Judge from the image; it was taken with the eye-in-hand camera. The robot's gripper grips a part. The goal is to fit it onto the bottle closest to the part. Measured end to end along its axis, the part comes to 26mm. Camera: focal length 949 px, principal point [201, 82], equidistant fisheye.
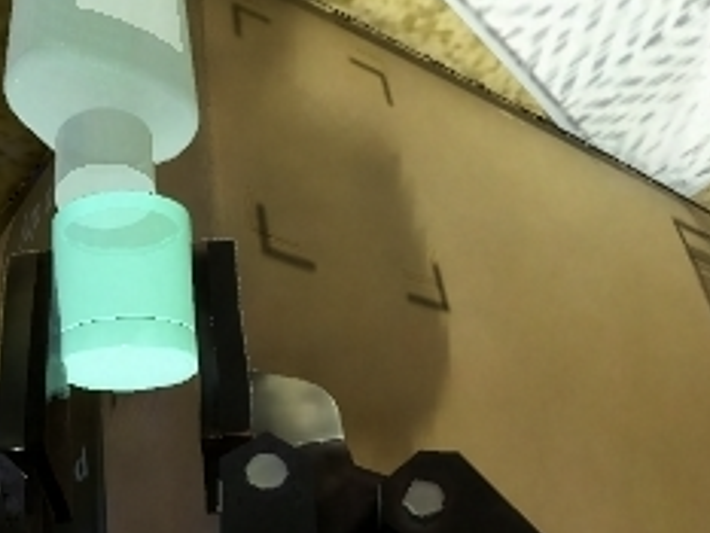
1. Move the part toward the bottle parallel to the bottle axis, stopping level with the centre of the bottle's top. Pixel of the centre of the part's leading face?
[119, 183]
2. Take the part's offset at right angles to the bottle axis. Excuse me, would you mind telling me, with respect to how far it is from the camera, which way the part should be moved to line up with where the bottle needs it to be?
Farther from the camera
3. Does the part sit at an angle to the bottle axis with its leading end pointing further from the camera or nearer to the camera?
Nearer
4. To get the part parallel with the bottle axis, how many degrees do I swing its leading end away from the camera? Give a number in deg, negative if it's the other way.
+12.6
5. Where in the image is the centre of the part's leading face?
[121, 222]
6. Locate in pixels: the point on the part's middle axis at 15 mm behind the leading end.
[124, 307]
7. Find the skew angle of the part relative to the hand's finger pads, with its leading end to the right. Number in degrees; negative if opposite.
-0.3
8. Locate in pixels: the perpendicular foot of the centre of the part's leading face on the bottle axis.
[106, 235]
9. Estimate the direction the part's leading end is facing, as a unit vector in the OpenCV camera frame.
[-0.08, -0.82, 0.57]
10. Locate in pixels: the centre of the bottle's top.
[105, 197]
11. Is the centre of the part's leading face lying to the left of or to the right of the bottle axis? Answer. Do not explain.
Right
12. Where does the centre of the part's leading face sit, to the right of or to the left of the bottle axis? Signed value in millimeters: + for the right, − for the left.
+3
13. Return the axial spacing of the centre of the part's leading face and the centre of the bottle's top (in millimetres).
8 mm
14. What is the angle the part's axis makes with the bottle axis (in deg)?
12.6°
